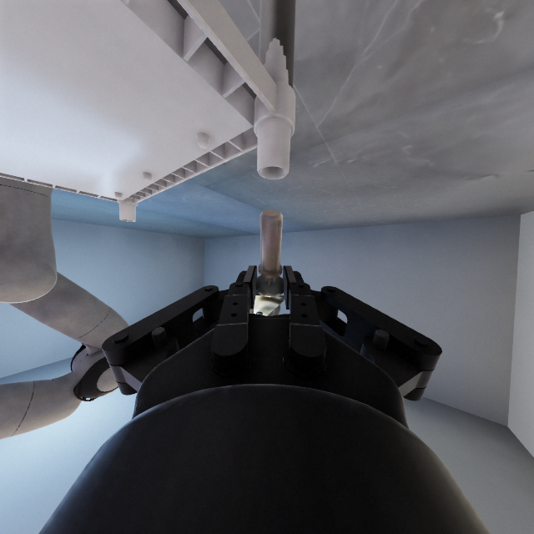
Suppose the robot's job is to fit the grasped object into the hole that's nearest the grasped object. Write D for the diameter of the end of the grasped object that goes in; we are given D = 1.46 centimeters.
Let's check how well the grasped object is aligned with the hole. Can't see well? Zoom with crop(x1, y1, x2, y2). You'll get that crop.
crop(160, 120, 340, 300)
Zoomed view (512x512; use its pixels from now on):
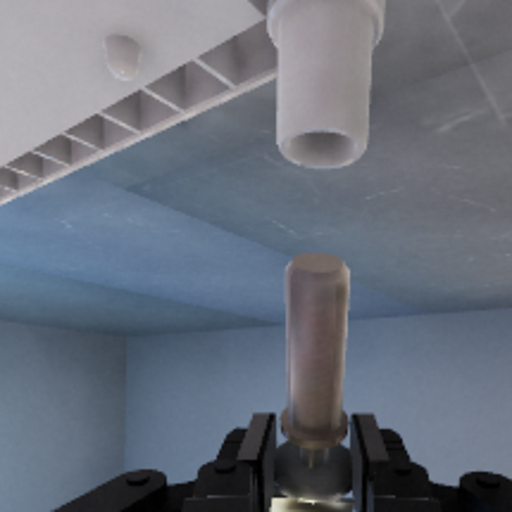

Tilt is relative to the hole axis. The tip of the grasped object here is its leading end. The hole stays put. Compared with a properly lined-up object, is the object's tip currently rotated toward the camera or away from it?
The tip is rotated 37° toward the camera.

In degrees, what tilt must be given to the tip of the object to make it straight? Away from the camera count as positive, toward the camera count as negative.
+37°

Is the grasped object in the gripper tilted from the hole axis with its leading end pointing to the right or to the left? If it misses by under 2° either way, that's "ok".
ok

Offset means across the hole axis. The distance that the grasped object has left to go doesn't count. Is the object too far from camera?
No

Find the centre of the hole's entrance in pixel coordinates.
(322, 149)

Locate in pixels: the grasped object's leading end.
(317, 261)

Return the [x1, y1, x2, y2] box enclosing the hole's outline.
[288, 132, 356, 165]

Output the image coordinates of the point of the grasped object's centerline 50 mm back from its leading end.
(311, 432)

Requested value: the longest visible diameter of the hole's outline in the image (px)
68 px

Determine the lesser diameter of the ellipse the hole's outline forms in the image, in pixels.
33 px

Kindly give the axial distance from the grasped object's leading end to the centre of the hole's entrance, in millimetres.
25.7 mm

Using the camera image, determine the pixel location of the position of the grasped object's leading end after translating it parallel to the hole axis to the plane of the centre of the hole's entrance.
(321, 143)
